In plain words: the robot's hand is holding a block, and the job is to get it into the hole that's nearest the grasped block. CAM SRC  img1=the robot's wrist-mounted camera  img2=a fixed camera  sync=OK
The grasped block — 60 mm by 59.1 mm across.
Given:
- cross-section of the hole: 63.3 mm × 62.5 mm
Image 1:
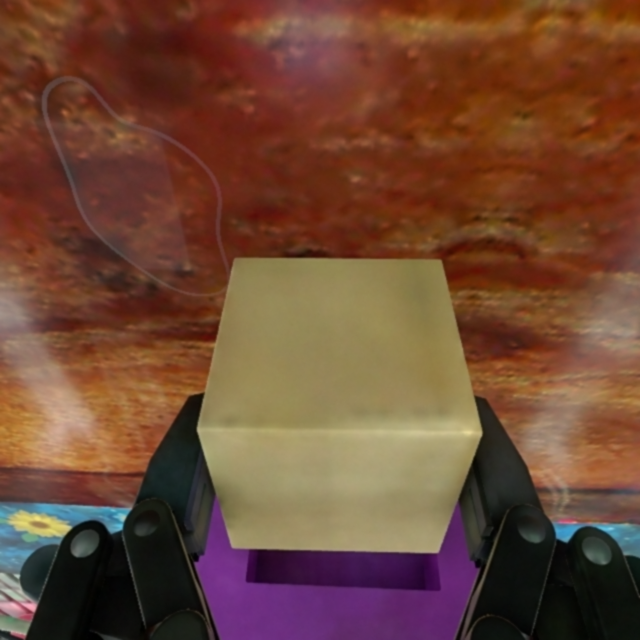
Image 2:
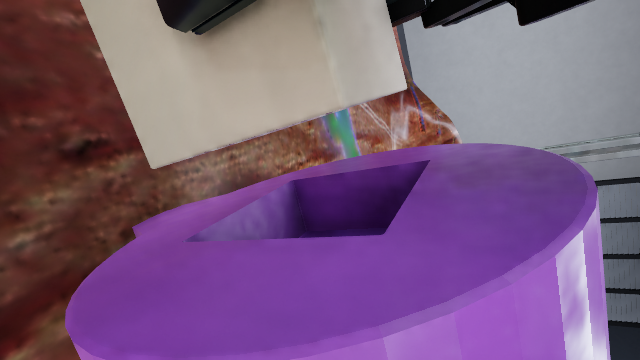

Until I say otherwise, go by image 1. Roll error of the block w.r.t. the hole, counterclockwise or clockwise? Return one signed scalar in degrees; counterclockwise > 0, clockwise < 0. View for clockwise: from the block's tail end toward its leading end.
+1
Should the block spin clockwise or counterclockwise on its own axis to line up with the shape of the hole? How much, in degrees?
clockwise, 1°
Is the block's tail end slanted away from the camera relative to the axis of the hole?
yes
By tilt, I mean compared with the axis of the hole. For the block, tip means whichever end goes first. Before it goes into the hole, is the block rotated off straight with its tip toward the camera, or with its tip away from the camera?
It's rotated with its tip toward the camera.
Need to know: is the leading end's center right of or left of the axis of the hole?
left
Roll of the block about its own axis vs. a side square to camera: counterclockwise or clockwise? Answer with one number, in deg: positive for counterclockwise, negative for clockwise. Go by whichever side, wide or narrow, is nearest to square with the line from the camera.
+1
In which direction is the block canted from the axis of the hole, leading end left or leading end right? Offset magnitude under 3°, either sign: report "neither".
neither
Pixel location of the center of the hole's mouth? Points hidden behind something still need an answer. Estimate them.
(343, 493)
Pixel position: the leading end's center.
(334, 460)
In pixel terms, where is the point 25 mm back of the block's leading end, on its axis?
(335, 415)
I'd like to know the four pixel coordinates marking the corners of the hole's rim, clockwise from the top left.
(265, 416), (422, 422), (441, 591), (244, 582)
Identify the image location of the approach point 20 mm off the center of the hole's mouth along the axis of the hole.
(345, 467)
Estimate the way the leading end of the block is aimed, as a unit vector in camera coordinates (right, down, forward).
[0.00, 0.72, 0.70]
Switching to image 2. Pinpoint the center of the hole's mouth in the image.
(319, 196)
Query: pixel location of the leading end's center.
(294, 125)
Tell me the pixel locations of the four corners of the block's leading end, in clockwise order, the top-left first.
(150, 170), (344, 107), (408, 89), (273, 132)
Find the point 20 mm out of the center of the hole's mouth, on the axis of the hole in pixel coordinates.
(303, 137)
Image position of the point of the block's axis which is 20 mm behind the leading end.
(272, 59)
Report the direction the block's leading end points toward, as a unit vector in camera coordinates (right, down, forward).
[0.30, 0.94, 0.18]
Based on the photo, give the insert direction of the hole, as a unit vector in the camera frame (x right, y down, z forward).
[0.25, 0.95, 0.20]
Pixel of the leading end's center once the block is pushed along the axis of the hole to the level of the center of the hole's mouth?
(314, 200)
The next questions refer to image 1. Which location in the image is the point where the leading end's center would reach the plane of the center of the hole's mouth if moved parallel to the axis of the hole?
(332, 493)
